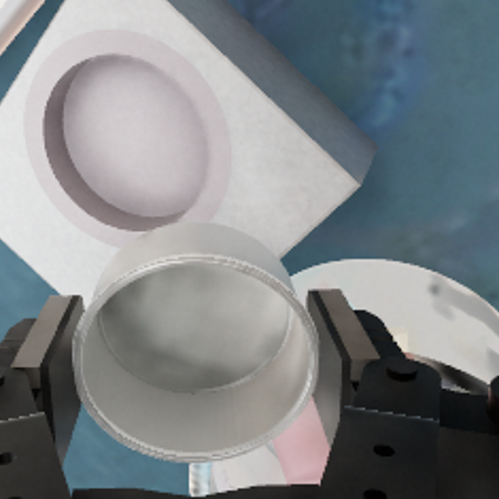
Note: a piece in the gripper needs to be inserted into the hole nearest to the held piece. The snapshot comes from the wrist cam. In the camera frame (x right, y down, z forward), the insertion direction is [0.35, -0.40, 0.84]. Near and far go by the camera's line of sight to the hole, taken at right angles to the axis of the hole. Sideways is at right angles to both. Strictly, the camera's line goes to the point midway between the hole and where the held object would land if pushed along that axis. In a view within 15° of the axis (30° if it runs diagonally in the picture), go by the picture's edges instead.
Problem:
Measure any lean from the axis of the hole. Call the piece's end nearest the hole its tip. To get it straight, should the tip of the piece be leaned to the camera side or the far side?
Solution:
Lean it 15° to the camera side.
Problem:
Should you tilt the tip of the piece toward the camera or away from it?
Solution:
toward
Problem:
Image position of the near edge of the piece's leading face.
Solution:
(263, 242)
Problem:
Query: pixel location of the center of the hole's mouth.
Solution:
(122, 147)
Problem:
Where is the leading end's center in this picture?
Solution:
(194, 312)
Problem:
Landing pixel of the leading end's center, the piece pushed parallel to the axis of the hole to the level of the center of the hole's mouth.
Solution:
(239, 250)
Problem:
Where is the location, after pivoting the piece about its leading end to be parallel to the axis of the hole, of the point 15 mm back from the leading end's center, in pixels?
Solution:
(169, 346)
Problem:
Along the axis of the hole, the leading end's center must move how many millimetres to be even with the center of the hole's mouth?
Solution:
34.5 mm
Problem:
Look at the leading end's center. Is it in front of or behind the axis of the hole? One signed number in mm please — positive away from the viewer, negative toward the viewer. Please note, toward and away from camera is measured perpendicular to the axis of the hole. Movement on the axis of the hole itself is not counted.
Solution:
-3.9
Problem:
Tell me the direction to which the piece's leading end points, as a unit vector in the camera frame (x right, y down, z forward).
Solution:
[-0.01, -0.43, 0.90]
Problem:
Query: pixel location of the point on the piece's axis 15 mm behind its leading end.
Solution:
(195, 349)
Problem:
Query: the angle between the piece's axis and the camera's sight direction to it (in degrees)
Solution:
31
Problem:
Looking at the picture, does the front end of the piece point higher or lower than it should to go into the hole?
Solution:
higher
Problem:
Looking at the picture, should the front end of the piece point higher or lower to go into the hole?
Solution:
lower
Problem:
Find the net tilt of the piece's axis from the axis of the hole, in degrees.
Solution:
21
